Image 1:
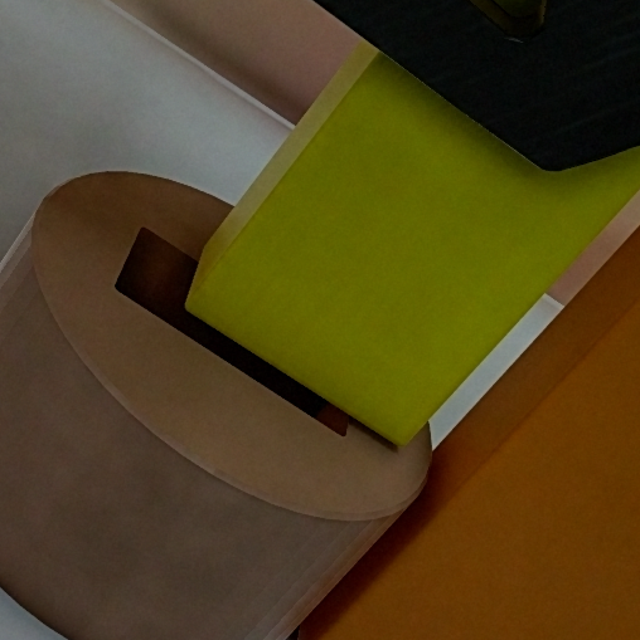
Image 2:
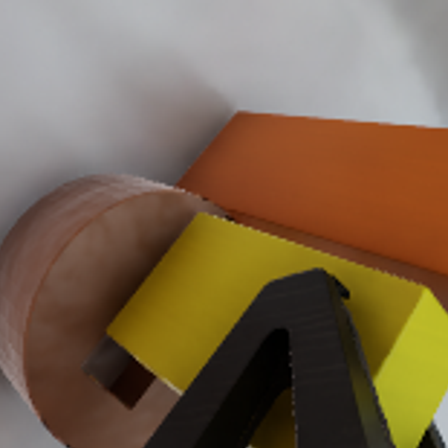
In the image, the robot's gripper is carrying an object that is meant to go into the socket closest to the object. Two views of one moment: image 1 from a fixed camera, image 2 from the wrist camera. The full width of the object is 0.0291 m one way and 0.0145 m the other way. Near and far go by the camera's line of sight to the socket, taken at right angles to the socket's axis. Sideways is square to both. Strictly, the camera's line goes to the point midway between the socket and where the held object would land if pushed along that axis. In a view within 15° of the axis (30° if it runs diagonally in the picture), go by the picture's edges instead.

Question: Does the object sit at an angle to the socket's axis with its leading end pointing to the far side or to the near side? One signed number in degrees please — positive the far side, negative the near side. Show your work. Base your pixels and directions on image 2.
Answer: Leading end at (175, 289)
50 mm back along its center line: (350, 383)
If it were straight, that would be at (347, 382)
The difference has a component of 2.9 px to the far side
At about 4.92 px/mm, that's 2.9 / 4.92 = 0.6 mm
Its rear end leans asin(0.6 / 50) = 1° that way, so its leading end points to the near side
Answer: -1

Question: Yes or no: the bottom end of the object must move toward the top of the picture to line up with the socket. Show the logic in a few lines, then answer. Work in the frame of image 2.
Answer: Leading end at (175, 289), socket at (157, 323)
Gap along the axis ≈ 0.9 mm
Pushed straight in, it lands at (173, 287)
Its miss has a component of 38.7 px toward the top of the picture
Scale that way ≈ 5.29 px/mm
Offset = 38.7 / 5.29 = 7.3 mm
Answer: No
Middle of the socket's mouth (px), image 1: (240, 328)
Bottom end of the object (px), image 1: (299, 346)
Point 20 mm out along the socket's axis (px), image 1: (341, 199)
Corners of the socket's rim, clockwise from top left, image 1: (142, 225), (357, 365), (345, 438), (113, 288)
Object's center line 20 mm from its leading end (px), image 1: (403, 221)
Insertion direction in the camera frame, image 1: [-0.50, 0.73, 0.46]
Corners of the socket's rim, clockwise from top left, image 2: (182, 239), (225, 285), (130, 411), (78, 367)
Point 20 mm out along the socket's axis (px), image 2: (209, 358)
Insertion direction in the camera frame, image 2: [-0.58, 0.00, 0.81]
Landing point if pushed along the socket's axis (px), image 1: (294, 352)
